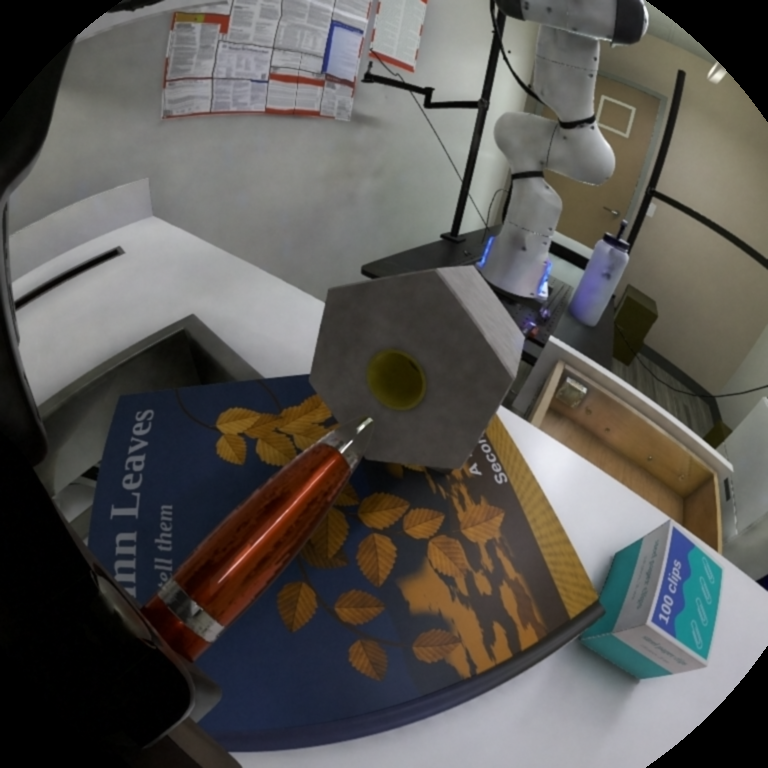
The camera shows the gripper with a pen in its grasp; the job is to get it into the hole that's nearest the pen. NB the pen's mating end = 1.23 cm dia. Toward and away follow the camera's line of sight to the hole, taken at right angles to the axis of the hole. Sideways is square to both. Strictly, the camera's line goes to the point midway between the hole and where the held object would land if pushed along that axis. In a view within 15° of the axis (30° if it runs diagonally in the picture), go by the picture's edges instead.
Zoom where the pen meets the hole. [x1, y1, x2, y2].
[250, 300, 520, 570]
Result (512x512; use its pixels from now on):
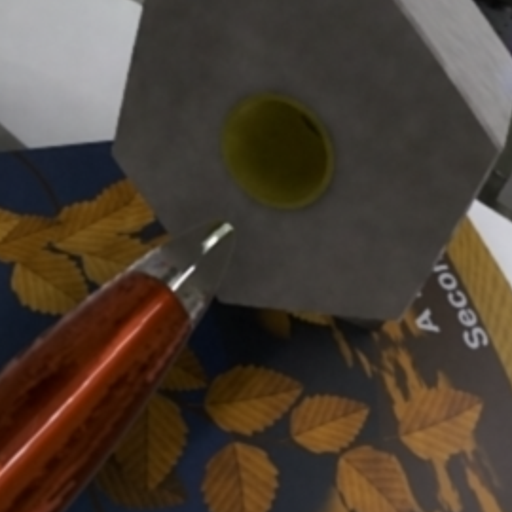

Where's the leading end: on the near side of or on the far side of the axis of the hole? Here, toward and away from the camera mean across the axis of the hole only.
Far side

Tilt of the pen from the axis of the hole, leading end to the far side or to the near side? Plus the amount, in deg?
7° to the near side

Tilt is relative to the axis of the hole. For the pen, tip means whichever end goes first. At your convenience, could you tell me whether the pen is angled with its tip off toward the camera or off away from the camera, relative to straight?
Toward

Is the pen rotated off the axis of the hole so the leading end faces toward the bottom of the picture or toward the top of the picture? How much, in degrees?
4° up

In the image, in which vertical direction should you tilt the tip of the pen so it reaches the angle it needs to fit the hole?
Down
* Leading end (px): (223, 230)
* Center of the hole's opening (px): (275, 152)
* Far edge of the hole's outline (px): (242, 182)
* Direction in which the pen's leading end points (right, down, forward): [0.47, -0.47, 0.74]
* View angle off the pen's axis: 49°
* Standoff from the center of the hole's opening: 13.7 mm
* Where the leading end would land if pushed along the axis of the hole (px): (270, 187)
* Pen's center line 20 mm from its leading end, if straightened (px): (126, 317)
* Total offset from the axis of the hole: 5.5 mm
